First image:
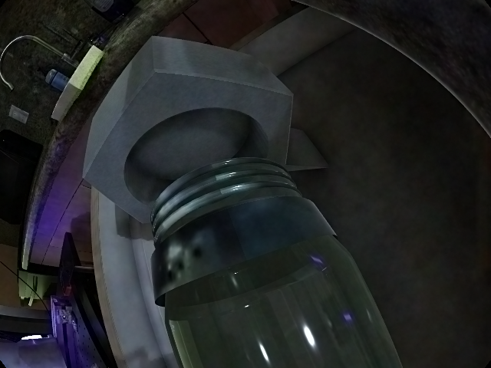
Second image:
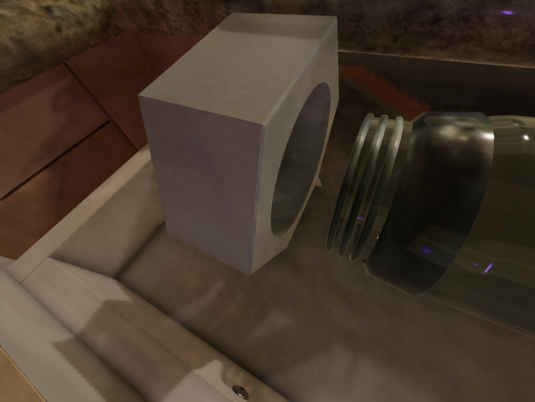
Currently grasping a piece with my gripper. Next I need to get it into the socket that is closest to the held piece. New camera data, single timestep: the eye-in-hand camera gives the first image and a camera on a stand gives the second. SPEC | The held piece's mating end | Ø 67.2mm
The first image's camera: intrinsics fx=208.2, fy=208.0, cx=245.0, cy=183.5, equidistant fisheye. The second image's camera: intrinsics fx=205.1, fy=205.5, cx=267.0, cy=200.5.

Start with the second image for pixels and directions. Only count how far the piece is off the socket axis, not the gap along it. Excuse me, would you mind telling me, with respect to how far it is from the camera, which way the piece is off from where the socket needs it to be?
Too far from the camera
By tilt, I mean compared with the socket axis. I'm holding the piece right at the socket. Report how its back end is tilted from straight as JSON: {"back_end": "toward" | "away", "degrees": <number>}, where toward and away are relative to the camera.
{"back_end": "toward", "degrees": 3}
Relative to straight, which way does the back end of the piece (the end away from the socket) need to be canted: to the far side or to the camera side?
Far side
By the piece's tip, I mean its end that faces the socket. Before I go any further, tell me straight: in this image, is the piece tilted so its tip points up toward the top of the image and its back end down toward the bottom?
No
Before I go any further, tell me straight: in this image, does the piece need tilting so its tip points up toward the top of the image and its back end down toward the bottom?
Yes
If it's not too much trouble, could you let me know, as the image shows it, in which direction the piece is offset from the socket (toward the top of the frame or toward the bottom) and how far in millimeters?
Toward the bottom of the frame, 2.7 mm
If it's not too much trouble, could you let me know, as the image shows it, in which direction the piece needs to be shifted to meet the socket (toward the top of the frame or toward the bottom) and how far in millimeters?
Toward the top of the frame, 2.7 mm
